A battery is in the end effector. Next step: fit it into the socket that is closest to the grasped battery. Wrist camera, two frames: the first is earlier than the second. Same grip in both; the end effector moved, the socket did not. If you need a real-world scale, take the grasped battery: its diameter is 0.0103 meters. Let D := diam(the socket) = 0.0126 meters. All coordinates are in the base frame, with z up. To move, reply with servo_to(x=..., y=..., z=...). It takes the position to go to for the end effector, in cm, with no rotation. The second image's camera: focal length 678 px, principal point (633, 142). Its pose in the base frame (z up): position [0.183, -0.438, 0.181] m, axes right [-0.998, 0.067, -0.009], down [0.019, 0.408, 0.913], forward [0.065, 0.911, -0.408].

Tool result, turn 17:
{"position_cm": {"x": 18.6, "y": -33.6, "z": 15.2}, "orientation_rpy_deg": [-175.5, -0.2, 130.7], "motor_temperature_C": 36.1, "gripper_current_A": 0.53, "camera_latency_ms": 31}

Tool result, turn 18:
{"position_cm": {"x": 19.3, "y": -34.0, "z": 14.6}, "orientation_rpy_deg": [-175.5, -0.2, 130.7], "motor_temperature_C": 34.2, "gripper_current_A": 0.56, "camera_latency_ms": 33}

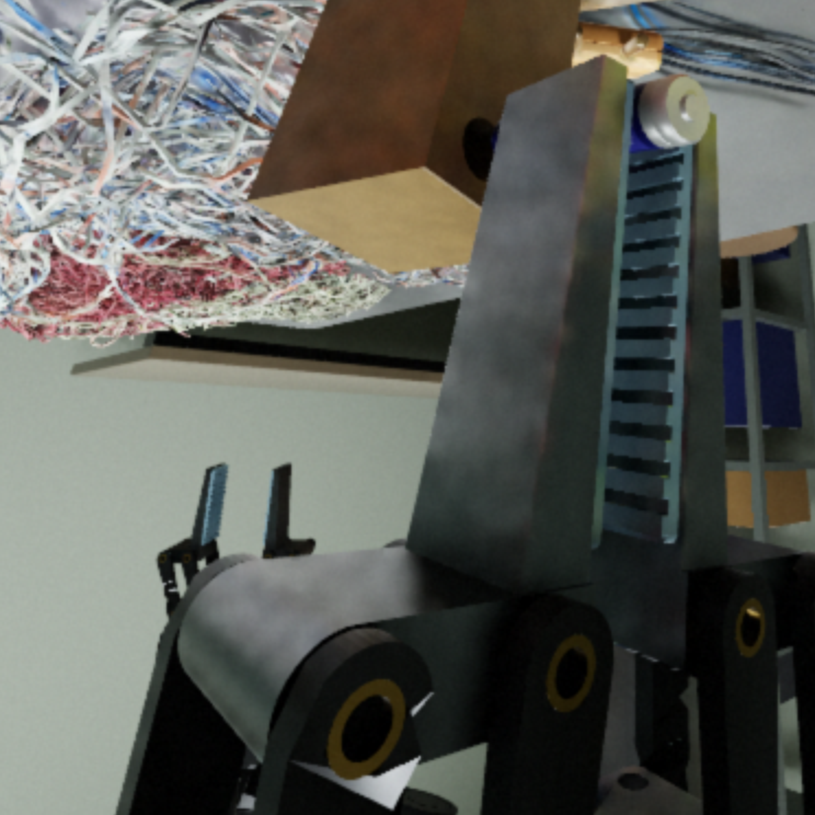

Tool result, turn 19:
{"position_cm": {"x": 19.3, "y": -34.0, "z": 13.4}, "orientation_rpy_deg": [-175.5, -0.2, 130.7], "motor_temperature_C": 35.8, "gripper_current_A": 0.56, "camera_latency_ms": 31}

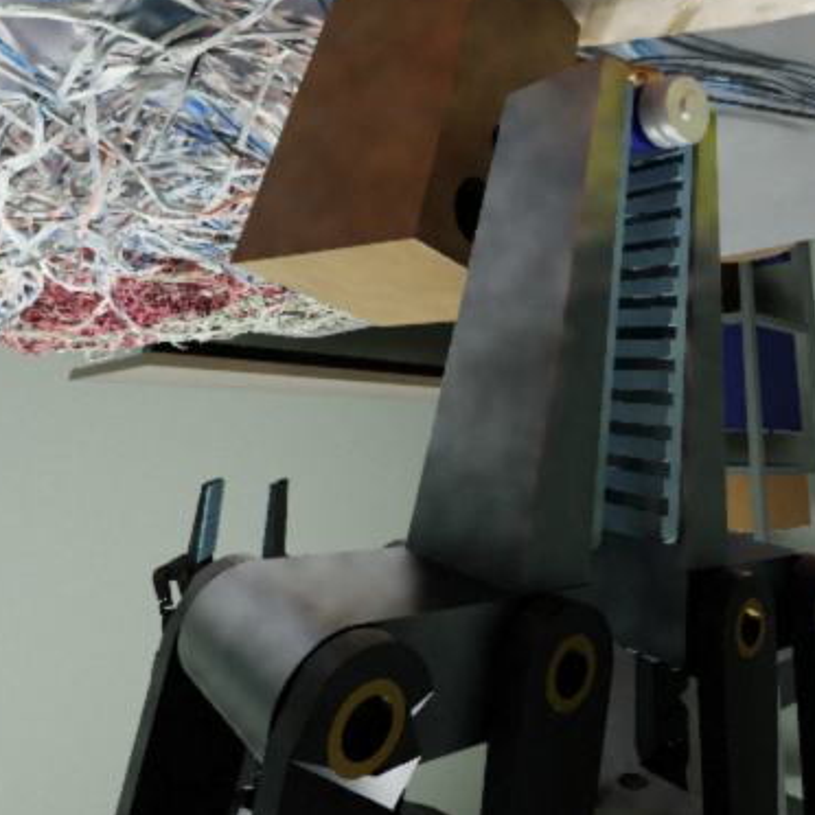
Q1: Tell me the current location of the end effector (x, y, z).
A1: {"x": 19.3, "y": -34.0, "z": 13.4}
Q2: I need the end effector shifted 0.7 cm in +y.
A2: servo_to(x=19.3, y=-33.3, z=13.4)
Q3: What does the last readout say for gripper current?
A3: 0.56 A
